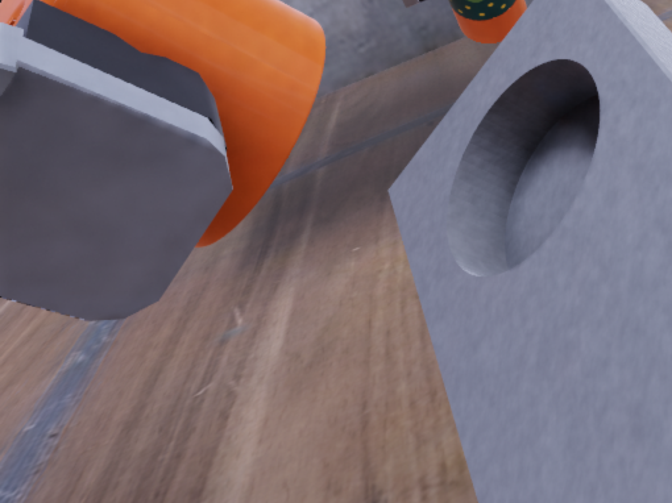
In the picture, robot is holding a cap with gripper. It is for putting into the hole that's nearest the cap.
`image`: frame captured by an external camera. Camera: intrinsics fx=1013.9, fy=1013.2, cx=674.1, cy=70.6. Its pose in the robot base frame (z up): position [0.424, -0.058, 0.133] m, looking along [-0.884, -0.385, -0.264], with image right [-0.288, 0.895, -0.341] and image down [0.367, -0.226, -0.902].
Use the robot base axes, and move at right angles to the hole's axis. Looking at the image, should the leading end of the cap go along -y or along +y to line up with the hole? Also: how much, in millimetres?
0.6 mm +y

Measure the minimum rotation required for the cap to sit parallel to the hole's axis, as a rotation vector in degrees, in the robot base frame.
[1, 0, -1]

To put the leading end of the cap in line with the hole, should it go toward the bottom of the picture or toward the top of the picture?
up

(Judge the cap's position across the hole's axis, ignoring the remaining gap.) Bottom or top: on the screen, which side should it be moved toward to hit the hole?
top

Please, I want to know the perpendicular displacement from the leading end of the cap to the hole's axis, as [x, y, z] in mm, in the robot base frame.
[-8.8, 0.6, 6.4]

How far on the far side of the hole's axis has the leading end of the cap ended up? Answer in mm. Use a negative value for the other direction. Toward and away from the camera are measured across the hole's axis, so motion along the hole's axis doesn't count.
-5.3

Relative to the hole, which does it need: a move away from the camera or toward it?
away

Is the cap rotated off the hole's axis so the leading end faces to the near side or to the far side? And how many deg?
1 degree to the far side

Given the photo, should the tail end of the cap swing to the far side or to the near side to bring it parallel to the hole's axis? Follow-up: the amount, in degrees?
1 degree to the far side

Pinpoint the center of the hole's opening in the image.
[519, 163]

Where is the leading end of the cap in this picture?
[251, 128]

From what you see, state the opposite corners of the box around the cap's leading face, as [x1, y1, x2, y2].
[180, 18, 325, 248]

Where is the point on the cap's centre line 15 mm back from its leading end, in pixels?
[110, 65]

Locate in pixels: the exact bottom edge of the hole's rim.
[466, 271]

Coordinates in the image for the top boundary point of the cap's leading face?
[312, 19]

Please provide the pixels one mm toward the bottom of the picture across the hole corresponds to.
7.7

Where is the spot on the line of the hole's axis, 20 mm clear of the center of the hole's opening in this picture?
[390, 99]

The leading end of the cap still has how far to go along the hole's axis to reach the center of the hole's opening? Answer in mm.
34.5 mm

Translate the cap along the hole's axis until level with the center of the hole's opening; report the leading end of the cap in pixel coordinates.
[505, 240]
